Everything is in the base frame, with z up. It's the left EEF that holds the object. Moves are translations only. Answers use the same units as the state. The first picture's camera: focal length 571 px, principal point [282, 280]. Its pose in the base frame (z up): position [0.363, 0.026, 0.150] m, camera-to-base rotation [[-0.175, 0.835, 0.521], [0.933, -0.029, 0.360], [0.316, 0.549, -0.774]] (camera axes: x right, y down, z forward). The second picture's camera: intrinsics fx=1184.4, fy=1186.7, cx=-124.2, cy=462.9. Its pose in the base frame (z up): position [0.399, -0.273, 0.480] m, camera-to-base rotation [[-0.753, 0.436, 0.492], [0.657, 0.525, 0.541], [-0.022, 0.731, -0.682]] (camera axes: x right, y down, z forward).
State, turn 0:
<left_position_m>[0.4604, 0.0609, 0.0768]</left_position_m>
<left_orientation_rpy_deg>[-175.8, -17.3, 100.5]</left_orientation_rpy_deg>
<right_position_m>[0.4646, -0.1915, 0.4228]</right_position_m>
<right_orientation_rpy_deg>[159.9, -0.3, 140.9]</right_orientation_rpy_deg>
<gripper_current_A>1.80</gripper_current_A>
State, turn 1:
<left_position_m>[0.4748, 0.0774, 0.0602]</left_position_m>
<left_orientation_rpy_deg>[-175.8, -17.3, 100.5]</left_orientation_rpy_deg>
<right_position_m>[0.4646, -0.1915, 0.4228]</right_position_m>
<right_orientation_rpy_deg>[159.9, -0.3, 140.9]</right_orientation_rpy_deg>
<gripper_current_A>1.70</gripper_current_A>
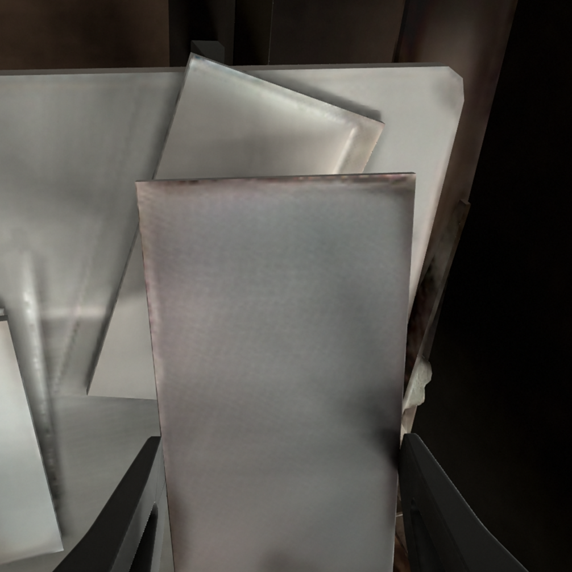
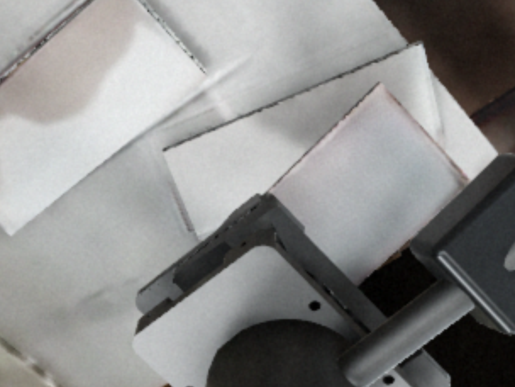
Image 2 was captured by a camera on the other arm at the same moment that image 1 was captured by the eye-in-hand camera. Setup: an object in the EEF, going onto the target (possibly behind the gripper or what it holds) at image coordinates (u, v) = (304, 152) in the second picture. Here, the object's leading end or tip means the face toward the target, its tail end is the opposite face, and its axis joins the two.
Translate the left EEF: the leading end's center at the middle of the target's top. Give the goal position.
[0.4671, 0.0754, 0.0080]
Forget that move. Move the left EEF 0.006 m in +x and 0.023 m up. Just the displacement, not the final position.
[0.0060, 0.0000, 0.0230]
